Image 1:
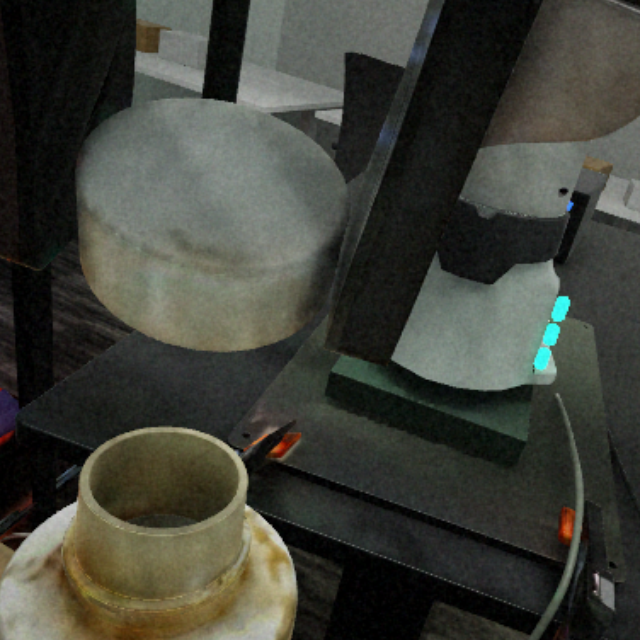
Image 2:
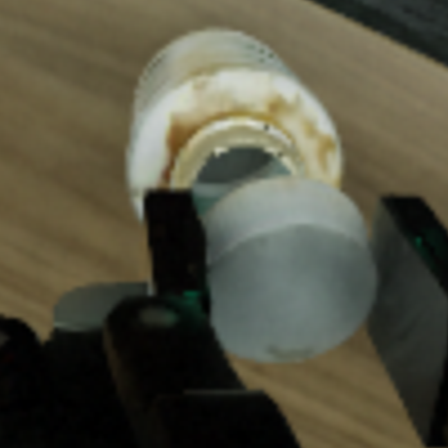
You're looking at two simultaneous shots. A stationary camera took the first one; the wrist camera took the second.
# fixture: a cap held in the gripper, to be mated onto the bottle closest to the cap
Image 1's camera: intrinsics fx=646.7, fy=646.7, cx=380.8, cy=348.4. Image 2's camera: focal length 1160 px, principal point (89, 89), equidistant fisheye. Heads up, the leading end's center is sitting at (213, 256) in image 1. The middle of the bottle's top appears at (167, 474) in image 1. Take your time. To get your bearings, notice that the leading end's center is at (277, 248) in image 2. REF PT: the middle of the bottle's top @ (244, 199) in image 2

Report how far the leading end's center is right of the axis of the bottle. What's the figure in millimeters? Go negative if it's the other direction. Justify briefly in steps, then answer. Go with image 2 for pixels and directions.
Leading end at (277, 248), bottle at (244, 199)
Gap along the axis ≈ 32.0 mm
Pushed straight on, it lands at (260, 196)
Its miss has a component of 16.0 px right
Scale that way ≈ 5.65 px/mm
Offset = 16.0 / 5.65 = 2.8 mm
Final answer: 2.8
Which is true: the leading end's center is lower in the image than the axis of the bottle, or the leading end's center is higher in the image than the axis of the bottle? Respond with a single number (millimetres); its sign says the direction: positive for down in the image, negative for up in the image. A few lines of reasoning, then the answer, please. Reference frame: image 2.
Leading end at (277, 248), bottle at (244, 199)
Gap along the axis ≈ 32.0 mm
Pushed straight on, it lands at (260, 196)
Its miss has a component of 3.3 px up in the image
Scale that way ≈ 5.51 px/mm
Offset = 3.3 / 5.51 = 0.6 mm
Final answer: -0.6
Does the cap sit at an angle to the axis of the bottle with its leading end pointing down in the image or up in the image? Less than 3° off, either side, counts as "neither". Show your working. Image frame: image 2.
Leading end at (277, 248)
10 mm back along its center line: (288, 292)
If it were straight, that would be at (284, 269)
The difference has a component of 24.9 px down in the image
At about 6.69 px/mm, that's 24.9 / 6.69 = 3.7 mm
Its back end leans asin(3.7 / 10) = 22° that way, so its leading end points up in the image
Final answer: Up
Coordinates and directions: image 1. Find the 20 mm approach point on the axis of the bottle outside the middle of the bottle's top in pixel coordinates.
(178, 345)
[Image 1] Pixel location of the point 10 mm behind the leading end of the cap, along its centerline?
(221, 185)
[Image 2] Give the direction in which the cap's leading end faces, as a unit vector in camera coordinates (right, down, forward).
[-0.02, -0.51, 0.86]
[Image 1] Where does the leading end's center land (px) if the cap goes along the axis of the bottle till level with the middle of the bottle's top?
(189, 475)
